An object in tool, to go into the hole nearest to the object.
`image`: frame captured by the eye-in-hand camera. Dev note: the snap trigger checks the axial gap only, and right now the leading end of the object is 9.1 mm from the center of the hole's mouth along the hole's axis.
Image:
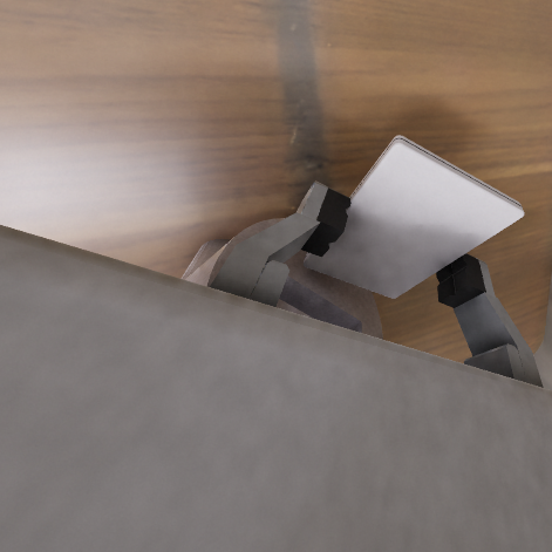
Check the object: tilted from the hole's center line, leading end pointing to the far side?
Yes
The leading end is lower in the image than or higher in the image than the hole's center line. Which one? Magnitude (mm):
Higher, 1.8 mm
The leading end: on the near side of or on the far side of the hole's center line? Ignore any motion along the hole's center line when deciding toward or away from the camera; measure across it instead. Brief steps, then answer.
Leading end at (350, 278), hole at (316, 306)
Gap along the axis ≈ 9.1 mm
Pushed straight in, it lands at (337, 287)
Its miss has a component of 27.1 px to the far side
Scale that way ≈ 1.48 px/mm
Offset = 27.1 / 1.48 = 18.3 mm
So: Far side
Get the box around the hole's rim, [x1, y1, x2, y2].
[256, 262, 362, 345]
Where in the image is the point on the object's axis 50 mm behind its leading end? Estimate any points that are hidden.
(410, 227)
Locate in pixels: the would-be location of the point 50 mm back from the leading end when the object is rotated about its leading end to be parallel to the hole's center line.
(430, 224)
